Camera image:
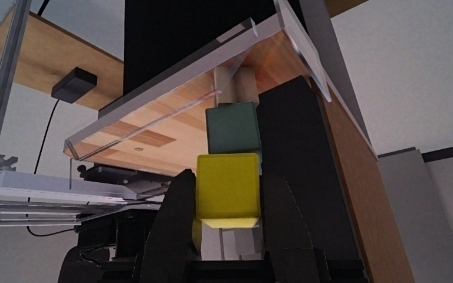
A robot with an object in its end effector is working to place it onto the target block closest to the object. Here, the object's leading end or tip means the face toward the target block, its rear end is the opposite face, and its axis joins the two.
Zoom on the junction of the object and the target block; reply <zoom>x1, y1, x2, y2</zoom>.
<zoom>140, 133, 290, 283</zoom>
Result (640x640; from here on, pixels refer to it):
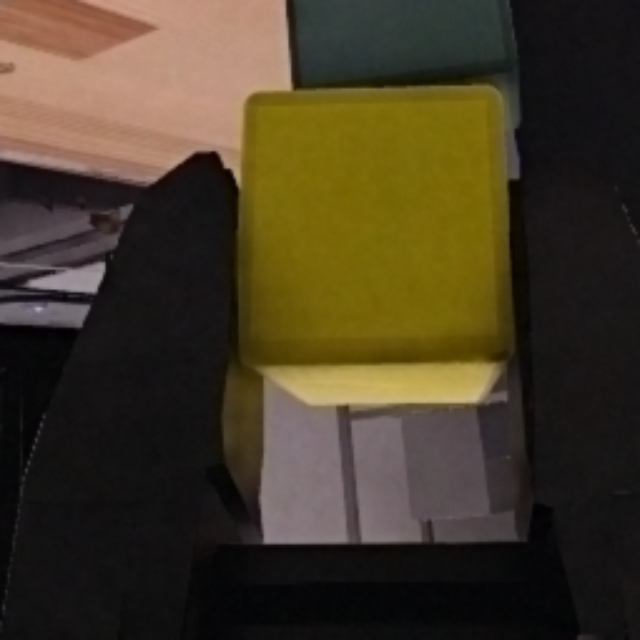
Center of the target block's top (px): (415, 116)
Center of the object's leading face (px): (382, 159)
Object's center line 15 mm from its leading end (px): (384, 272)
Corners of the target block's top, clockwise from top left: (289, 100), (520, 67), (522, 130), (330, 156)
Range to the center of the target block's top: 15.1 cm
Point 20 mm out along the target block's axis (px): (433, 262)
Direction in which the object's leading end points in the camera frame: [-0.01, -0.92, 0.38]
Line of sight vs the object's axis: 74°

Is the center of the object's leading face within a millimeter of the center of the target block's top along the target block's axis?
No
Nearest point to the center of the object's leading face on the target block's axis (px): (421, 159)
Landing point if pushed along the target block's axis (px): (377, 115)

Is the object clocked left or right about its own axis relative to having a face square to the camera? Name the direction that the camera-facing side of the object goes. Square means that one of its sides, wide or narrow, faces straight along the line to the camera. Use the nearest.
Left

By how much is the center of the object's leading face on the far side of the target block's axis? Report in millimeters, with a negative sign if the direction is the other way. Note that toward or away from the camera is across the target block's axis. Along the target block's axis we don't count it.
-2.4

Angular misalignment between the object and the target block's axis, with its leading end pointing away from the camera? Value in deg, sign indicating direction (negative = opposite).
+2

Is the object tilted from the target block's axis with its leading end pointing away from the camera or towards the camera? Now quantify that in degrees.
2° away

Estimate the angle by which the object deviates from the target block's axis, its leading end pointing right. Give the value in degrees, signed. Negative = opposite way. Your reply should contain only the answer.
+5

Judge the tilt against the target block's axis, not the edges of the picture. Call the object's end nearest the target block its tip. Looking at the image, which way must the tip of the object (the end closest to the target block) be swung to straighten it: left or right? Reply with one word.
left

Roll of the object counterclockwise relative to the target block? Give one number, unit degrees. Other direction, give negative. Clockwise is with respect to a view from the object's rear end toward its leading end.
-5
